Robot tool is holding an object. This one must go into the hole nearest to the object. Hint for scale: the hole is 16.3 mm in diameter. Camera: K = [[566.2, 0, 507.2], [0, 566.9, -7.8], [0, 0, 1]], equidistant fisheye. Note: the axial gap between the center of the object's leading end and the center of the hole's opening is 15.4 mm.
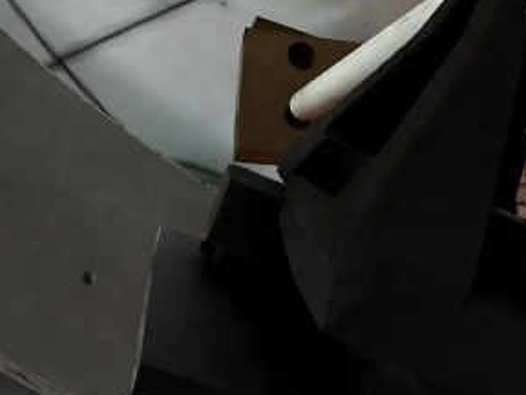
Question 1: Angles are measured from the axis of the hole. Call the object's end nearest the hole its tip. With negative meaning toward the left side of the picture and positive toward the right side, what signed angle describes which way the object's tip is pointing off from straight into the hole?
-6.7°

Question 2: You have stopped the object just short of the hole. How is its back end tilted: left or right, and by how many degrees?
Right, 6.7°

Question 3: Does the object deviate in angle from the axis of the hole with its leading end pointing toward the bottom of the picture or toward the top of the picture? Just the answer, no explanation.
Up
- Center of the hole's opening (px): [299, 114]
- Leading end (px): [304, 105]
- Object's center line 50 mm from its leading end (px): [336, 85]
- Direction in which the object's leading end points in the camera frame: [-0.59, 0.34, 0.73]
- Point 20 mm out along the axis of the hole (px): [306, 103]
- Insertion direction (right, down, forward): [-0.49, 0.46, 0.74]
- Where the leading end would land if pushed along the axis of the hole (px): [298, 114]
